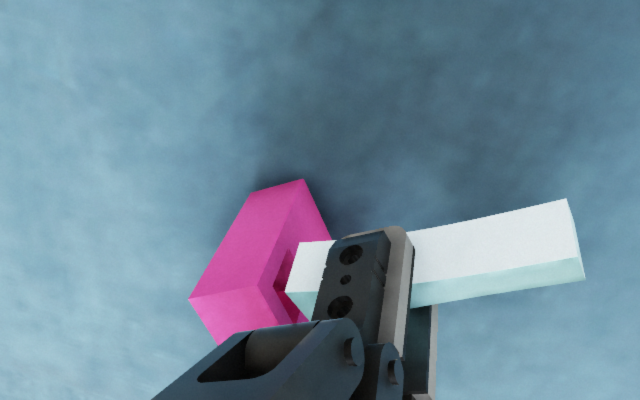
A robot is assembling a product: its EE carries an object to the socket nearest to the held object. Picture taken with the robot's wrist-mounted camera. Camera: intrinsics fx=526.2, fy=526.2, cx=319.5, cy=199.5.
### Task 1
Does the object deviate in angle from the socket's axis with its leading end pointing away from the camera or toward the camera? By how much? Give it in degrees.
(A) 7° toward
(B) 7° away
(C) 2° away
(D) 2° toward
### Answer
B
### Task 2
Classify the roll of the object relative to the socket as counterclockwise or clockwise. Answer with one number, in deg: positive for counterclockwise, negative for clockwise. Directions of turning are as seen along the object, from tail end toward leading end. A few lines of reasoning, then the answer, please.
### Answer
Across its leading end, its midline runs from [298, 308] to [312, 259]
Matched to the socket, that would run from [295, 304] to [314, 263]
So it's rolled about 11° counterclockwise
Answer: 11
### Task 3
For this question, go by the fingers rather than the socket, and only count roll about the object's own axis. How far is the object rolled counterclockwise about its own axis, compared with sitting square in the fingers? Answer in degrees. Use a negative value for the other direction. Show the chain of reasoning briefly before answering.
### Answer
Across its leading end, its midline runs from [298, 308] to [312, 259]
Square in the fingers, that would run from [298, 308] to [312, 259]
So it's rolled about 0°
Answer: 0
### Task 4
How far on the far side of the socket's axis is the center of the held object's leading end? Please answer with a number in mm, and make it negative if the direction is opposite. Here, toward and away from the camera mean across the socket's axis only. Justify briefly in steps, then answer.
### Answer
Leading end at [305, 282], socket at [291, 285]
Gap along the axis ≈ 8.0 mm
Pushed straight in, it lands at [282, 287]
Its miss has a component of 9.0 px toward the camera
Scale that way ≈ 1.39 px/mm
Offset = 9.0 / 1.39 = 6.5 mm
Answer: -6.5
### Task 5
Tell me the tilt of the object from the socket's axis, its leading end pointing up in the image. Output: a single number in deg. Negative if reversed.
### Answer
0
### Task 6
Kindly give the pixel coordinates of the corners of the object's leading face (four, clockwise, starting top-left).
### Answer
[299, 242], [324, 275], [312, 324], [284, 291]
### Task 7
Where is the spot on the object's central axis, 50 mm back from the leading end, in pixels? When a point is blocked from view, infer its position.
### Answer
[466, 252]
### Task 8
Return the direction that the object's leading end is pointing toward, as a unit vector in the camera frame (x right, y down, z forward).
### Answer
[-0.86, 0.23, 0.46]
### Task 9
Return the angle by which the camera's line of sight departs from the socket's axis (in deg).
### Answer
64°
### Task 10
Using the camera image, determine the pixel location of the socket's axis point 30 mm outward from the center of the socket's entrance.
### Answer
[379, 268]
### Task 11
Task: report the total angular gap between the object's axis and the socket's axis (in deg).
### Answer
7°
